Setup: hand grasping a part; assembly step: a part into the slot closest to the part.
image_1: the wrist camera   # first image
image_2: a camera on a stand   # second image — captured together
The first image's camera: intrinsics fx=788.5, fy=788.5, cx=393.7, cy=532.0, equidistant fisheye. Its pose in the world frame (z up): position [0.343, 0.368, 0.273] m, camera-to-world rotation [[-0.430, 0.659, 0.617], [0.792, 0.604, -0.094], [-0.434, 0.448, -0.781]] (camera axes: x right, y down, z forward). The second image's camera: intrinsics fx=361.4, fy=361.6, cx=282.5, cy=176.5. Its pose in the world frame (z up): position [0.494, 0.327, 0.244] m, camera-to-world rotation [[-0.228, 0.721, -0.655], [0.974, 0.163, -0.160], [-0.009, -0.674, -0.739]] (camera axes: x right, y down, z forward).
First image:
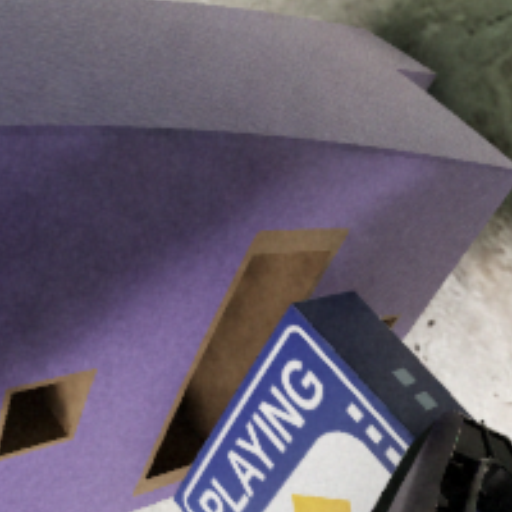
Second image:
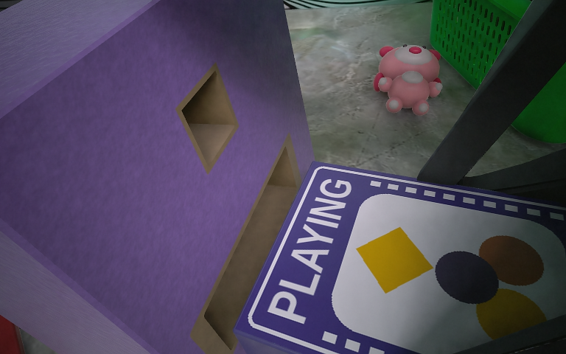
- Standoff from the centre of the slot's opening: 7.6 mm
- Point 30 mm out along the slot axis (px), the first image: (317, 473)
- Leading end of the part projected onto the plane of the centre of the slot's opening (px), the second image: (260, 244)
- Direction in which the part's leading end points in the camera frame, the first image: [-0.65, -0.75, 0.11]

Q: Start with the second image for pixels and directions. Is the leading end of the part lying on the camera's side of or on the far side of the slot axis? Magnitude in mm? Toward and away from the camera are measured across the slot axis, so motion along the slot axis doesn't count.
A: 0.7 mm to the far side

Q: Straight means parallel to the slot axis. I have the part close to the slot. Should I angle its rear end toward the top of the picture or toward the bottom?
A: Top

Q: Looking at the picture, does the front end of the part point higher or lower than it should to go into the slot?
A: higher
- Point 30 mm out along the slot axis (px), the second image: (356, 252)
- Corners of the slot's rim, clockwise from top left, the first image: (252, 254), (332, 250), (215, 456), (144, 480)

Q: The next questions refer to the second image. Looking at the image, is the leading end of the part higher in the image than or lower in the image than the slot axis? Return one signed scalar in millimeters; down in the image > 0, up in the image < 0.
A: 2.4

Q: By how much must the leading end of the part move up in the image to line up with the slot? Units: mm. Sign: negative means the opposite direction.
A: 2.4
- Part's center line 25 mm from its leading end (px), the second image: (364, 270)

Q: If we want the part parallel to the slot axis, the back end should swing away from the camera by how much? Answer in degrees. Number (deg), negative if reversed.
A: -2

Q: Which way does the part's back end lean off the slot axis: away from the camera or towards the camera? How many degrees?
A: 2° away
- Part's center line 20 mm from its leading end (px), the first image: (314, 469)
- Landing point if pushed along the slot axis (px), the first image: (233, 375)
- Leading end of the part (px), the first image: (254, 399)
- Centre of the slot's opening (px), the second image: (261, 237)
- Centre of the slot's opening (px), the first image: (230, 370)
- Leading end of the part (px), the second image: (283, 248)
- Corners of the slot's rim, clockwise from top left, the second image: (285, 145), (297, 188), (231, 351), (203, 316)
